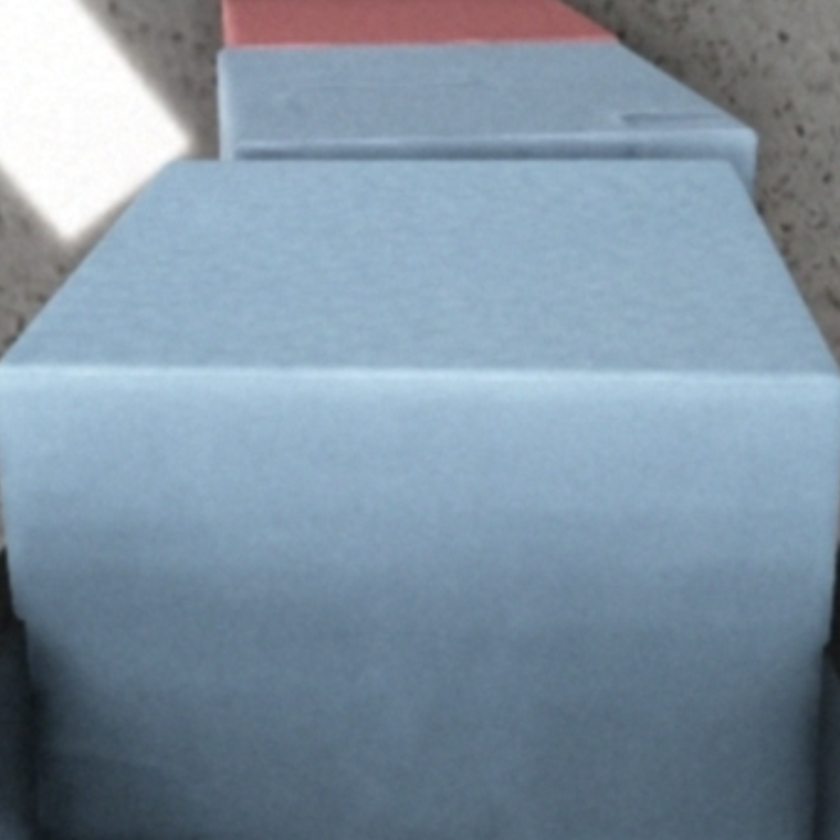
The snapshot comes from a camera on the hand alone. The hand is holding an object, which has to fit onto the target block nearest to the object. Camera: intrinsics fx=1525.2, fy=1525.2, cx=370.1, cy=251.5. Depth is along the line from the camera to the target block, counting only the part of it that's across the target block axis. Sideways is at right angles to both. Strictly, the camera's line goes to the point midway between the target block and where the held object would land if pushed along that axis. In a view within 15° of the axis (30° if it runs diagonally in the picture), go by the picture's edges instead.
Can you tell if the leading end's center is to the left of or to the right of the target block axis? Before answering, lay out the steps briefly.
Leading end at [446, 423], target block at [495, 381]
Gap along the axis ≈ 10.5 mm
Pushed straight on, it lands at [429, 383]
Its miss has a component of 60.2 px left
Scale that way ≈ 9.11 px/mm
Offset = 60.2 / 9.11 = 6.6 mm
Answer: Left

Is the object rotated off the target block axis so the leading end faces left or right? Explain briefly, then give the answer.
Leading end at [446, 423]
50 mm back along its center line: [417, 713]
If it were straight, that would be at [565, 709]
The difference has a component of 135.8 px left
At about 13.88 px/mm, that's 135.8 / 13.88 = 9.8 mm
Its tail end leans asin(9.8 / 50) = 11° that way, so its leading end points right
Answer: Right

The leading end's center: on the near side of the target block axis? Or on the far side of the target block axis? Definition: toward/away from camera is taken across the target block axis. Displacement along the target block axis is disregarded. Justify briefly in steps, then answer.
Leading end at [446, 423], target block at [495, 381]
Gap along the axis ≈ 10.5 mm
Pushed straight on, it lands at [429, 383]
Its miss has a component of 25.6 px to the near side
Scale that way ≈ 8.29 px/mm
Offset = 25.6 / 8.29 = 3.1 mm
Answer: Near side

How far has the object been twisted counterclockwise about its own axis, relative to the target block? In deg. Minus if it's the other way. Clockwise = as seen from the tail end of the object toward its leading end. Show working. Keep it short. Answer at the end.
Across its leading end, its midline runs from [181, 419] to [720, 427]
Matched to the target block, that would run from [181, 411] to [719, 435]
So it's rolled about 2° counterclockwise
Answer: +2

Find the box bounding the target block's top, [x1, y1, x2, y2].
[231, 128, 765, 619]

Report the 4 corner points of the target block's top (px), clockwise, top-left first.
[231, 140], [765, 128], [724, 589], [241, 619]

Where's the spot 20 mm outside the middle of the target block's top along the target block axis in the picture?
[536, 460]

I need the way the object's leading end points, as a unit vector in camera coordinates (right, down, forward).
[0.09, -0.31, 0.95]

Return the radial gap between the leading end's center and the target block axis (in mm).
7.3
